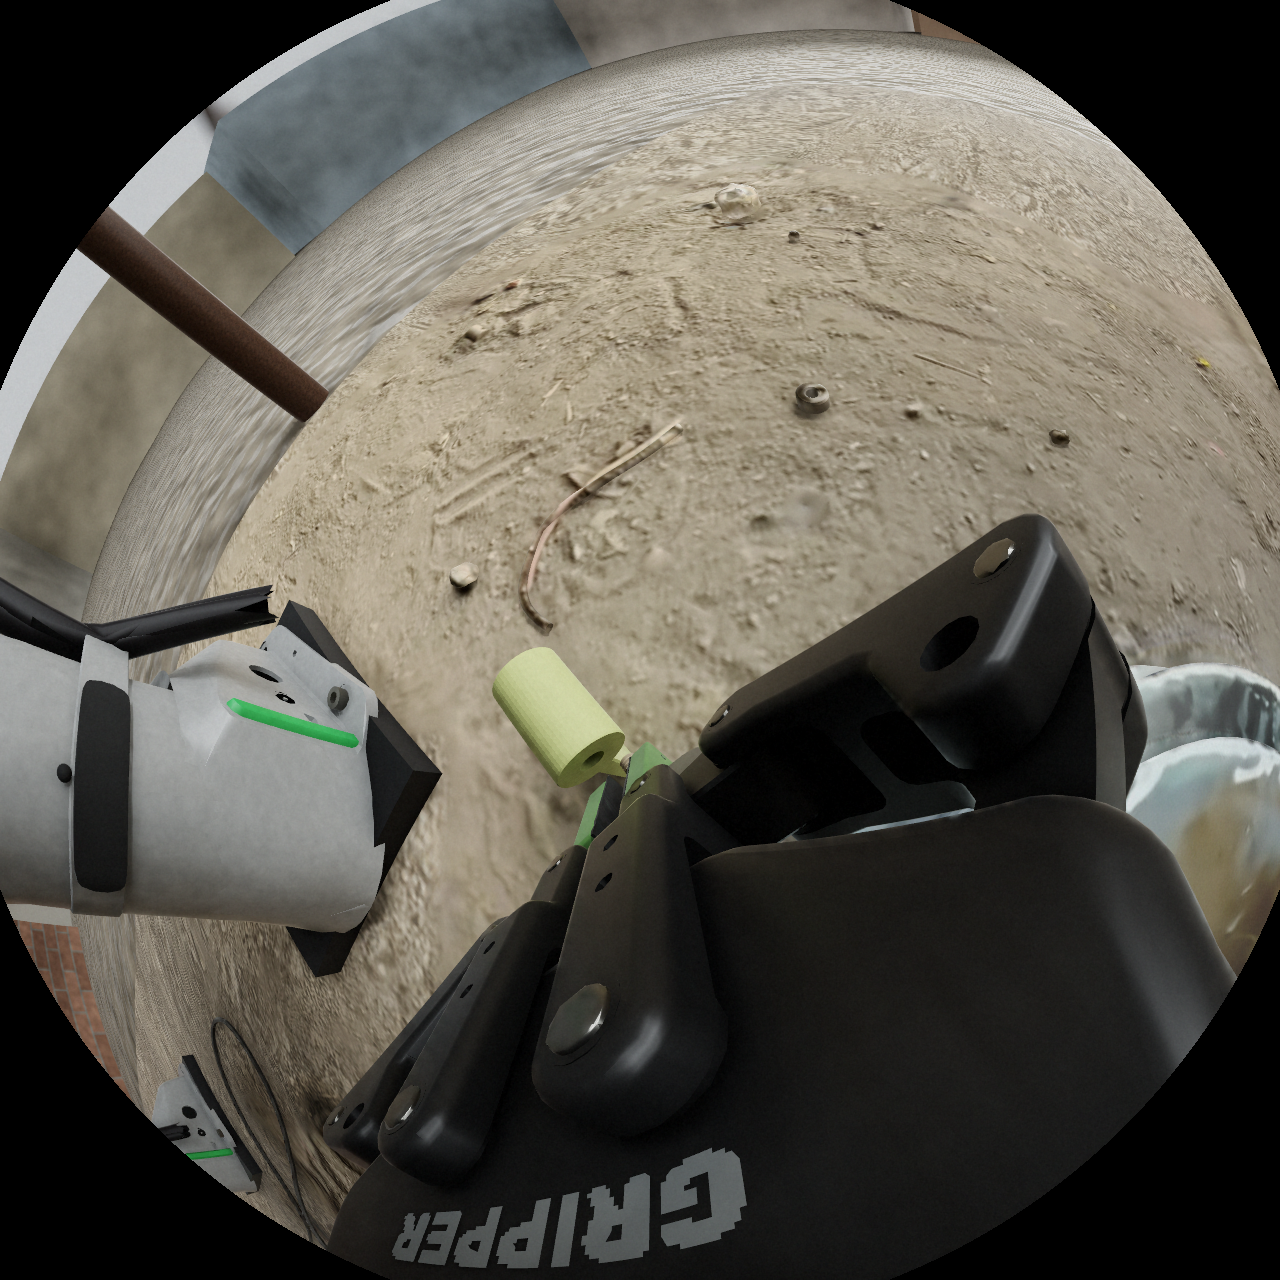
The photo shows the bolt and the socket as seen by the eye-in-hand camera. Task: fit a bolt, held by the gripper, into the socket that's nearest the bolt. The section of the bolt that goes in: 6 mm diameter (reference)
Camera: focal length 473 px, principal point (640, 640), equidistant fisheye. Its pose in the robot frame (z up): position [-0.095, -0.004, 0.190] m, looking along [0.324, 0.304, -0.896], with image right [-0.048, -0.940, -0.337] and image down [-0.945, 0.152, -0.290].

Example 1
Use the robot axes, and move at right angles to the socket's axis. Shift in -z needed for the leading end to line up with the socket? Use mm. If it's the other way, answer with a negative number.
-4.9

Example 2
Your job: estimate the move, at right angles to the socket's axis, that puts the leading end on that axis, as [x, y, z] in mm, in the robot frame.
[-4.6, 5.7, 4.9]

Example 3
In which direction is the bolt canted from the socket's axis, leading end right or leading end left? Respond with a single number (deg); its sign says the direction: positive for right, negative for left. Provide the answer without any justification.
4.0

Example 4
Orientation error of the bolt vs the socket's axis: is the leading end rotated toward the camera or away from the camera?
Away

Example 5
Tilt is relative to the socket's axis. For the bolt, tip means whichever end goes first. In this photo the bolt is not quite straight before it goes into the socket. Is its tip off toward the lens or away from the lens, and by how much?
Away from the lens, 11.0°

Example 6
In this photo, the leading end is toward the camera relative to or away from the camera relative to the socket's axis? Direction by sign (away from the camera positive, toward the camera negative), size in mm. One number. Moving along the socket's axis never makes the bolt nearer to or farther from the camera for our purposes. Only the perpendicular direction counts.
2.8

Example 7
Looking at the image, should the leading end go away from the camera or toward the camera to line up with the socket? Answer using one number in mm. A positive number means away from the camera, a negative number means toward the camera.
-2.8

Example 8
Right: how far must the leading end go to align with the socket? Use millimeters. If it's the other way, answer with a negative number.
-8.4

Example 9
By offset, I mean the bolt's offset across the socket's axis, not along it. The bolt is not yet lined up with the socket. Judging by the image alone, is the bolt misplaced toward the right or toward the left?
Toward the right

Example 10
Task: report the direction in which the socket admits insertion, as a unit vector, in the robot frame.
[0.77, 0.63, 0.00]
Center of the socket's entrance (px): (592, 761)
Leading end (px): (627, 758)
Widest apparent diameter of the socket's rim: 30 px
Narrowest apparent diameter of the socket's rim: 10 px
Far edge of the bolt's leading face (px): (630, 762)
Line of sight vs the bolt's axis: 62.3 deg
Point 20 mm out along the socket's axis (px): (636, 813)
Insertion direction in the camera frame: [-0.63, -0.64, 0.44]
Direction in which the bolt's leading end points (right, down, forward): [-0.54, -0.58, 0.61]
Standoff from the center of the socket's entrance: 5.4 mm
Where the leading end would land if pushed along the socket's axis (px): (616, 745)
